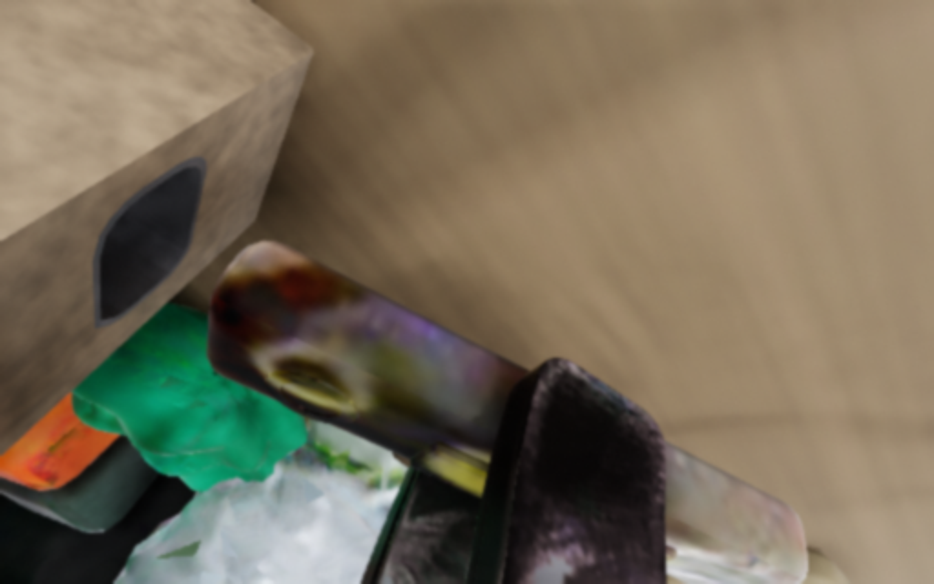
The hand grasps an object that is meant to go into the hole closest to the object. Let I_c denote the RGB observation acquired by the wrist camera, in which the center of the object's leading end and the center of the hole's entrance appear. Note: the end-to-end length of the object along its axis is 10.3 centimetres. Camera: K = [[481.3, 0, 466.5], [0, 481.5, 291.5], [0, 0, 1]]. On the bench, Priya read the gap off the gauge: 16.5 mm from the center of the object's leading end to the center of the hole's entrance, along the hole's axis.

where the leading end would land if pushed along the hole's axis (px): [114, 232]

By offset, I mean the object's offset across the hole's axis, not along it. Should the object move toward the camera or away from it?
away
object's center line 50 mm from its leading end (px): [514, 438]
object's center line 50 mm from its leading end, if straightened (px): [498, 468]
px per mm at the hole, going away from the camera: 2.3
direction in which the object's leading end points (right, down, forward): [-0.86, -0.46, -0.20]
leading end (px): [222, 298]
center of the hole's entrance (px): [151, 246]
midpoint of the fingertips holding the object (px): [527, 433]
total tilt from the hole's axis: 6°
